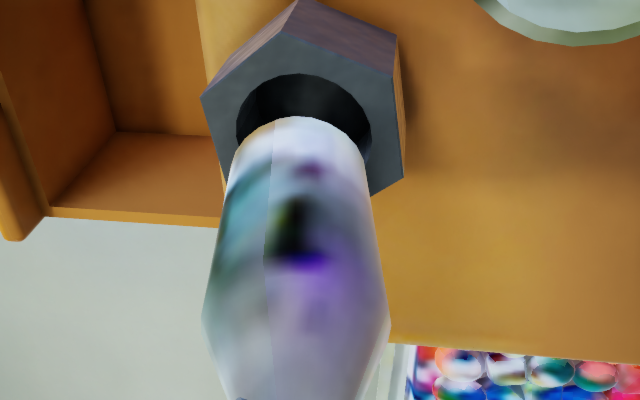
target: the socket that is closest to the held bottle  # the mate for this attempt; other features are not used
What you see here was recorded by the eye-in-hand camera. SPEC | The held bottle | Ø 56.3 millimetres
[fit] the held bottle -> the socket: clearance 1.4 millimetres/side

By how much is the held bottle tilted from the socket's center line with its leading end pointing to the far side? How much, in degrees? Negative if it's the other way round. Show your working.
Leading end at (298, 169)
50 mm back along its center line: (297, 241)
If it were straight, that would be at (274, 241)
The difference has a component of 6.0 px to the near side
At about 2.12 px/mm, that's 6.0 / 2.12 = 2.8 mm
Its tail end leans asin(2.8 / 50) = 3° that way, so its leading end points to the far side
So: +3
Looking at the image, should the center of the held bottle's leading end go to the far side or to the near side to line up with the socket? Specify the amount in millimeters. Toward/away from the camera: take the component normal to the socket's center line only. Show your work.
Leading end at (298, 169), socket at (303, 138)
Gap along the axis ≈ 8.4 mm
Pushed straight in, it lands at (301, 159)
Its miss has a component of 20.0 px to the far side
Scale that way ≈ 1.96 px/mm
Offset = 20.0 / 1.96 = 10.2 mm
So: near side, 10.2 mm
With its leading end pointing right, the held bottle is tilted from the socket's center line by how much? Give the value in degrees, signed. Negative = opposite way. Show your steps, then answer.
Leading end at (298, 169)
50 mm back along its center line: (297, 241)
If it were straight, that would be at (274, 241)
The difference has a component of 21.4 px right
At about 2.78 px/mm, that's 21.4 / 2.78 = 7.7 mm
Its tail end leans asin(7.7 / 50) = 9° that way, so its leading end points left
So: -9
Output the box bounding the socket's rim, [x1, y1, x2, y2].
[236, 73, 372, 195]
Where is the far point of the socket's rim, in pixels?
(285, 191)
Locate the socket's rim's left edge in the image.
(237, 116)
